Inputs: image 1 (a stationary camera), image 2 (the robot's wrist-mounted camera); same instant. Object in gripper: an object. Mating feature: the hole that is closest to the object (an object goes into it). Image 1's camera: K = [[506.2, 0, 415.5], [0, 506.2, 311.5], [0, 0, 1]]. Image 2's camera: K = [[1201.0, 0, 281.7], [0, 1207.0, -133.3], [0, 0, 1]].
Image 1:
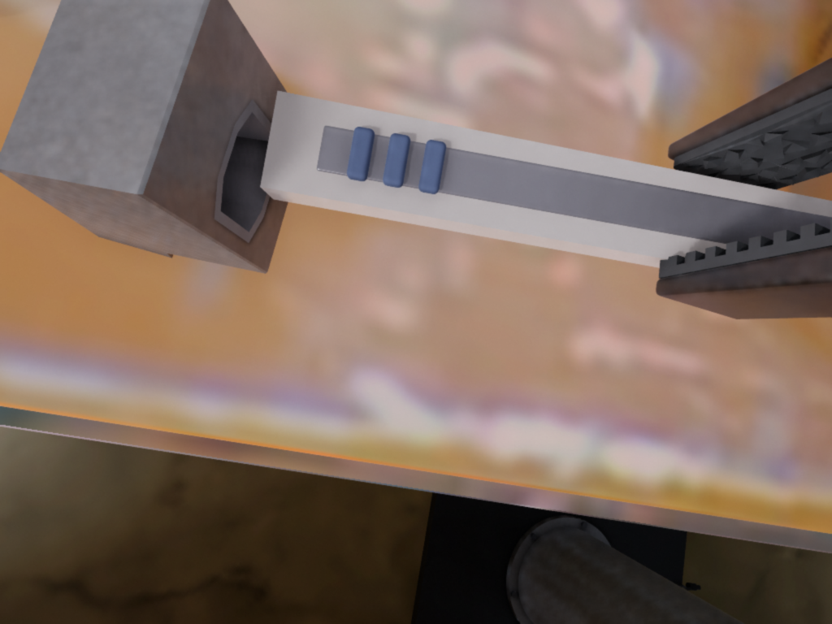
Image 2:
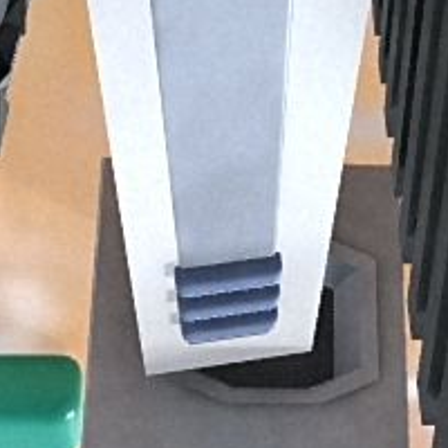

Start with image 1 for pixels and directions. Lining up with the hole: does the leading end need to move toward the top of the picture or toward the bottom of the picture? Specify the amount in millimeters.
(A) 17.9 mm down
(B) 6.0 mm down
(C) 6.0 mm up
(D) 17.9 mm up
B
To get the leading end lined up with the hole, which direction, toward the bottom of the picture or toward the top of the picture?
down
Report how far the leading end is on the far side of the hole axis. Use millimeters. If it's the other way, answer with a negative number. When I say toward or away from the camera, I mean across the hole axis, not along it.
1.8
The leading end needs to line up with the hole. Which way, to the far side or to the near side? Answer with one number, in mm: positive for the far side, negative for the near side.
-1.8
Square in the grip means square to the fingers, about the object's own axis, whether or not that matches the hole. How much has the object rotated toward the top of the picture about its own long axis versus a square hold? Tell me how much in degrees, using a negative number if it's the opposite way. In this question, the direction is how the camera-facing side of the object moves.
-8
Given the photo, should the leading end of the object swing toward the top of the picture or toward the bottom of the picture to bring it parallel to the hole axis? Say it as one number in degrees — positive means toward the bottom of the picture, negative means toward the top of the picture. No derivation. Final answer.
1
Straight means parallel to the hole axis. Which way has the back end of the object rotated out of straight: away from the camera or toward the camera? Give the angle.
Away from the camera, 12°
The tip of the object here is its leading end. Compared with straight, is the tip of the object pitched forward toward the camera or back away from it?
The tip is pitched forward toward the camera.
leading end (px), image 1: x=275, y=147
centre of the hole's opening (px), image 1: x=250, y=174
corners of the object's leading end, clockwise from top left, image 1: x=277, y=90, x=289, y=111, x=273, y=199, x=260, y=186
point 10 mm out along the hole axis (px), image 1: x=295, y=181
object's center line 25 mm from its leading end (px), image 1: x=396, y=169
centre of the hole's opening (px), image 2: x=274, y=316
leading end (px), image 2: x=224, y=318
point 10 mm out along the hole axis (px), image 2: x=282, y=307
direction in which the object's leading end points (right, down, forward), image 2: [-0.03, 0.61, 0.79]
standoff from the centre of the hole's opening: 4.0 mm
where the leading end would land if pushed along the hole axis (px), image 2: x=222, y=321
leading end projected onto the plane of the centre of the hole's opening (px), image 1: x=257, y=144
